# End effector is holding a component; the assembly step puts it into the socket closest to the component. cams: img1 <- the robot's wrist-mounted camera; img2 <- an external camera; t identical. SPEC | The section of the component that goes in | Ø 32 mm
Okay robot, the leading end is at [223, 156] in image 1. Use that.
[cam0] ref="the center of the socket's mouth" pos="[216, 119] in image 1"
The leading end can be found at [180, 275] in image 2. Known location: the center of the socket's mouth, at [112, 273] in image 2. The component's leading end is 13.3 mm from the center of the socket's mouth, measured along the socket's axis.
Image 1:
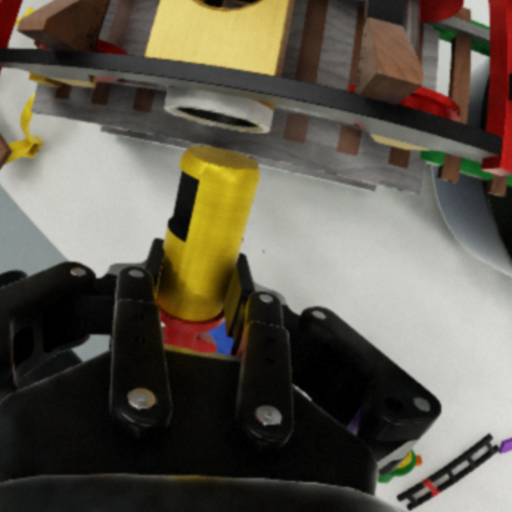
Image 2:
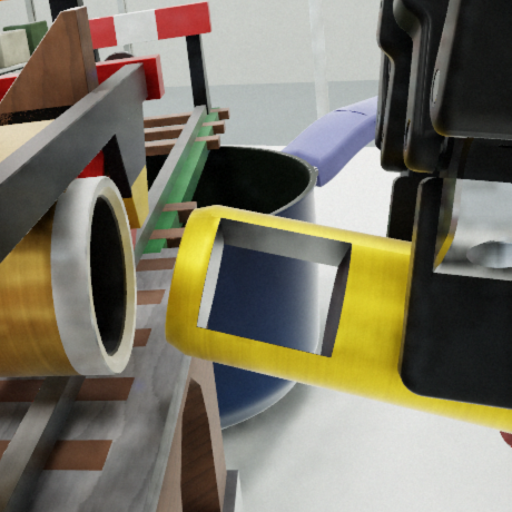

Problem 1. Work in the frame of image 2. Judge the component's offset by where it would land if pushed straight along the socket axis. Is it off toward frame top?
No
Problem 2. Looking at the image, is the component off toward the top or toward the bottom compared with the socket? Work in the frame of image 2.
It's off toward the bottom of the image.
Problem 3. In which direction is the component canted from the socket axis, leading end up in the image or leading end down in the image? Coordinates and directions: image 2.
Up
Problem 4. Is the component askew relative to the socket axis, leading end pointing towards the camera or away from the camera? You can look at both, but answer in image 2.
Towards
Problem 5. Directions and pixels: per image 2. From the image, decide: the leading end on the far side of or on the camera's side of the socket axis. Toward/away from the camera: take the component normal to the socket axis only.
Far side
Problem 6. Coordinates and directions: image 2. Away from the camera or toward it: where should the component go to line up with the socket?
Toward it
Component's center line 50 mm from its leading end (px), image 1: [196, 267]
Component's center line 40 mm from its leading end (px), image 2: [378, 317]
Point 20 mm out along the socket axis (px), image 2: [209, 268]
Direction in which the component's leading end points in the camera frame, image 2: [-0.95, -0.19, 0.24]
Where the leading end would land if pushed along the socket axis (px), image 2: [119, 277]
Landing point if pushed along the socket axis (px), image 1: [230, 123]
